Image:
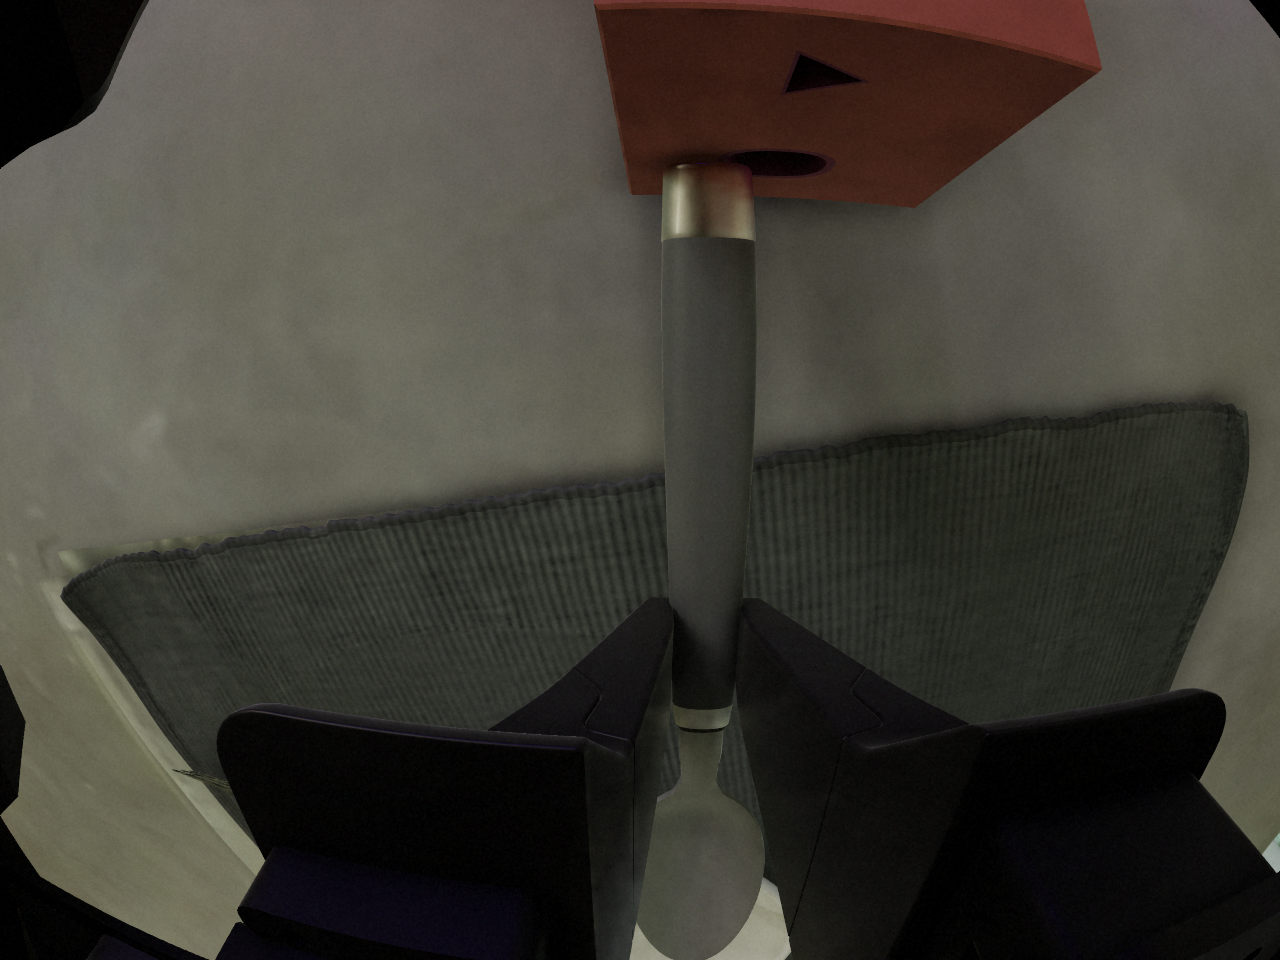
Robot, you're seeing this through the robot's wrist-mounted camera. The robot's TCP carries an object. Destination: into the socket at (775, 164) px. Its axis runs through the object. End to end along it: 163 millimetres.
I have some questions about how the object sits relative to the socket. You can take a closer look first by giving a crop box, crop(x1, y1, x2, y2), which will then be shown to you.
crop(510, 40, 940, 470)
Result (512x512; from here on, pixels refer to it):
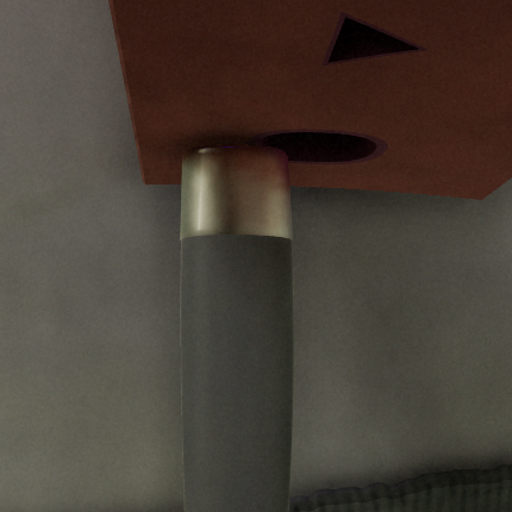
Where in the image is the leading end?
(234, 152)
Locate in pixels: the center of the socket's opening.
(316, 147)
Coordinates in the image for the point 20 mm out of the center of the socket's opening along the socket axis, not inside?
(320, 289)
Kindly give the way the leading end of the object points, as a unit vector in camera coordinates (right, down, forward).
[-0.01, -0.98, -0.20]
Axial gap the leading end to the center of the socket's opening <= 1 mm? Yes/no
yes
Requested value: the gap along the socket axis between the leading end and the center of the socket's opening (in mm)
0.7 mm
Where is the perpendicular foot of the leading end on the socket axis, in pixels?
(316, 152)
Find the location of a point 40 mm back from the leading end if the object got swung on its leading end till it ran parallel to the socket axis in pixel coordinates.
(237, 445)
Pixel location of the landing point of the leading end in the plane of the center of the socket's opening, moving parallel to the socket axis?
(234, 147)
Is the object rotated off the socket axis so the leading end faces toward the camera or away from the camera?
toward
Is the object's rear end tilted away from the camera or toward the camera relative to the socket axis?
away
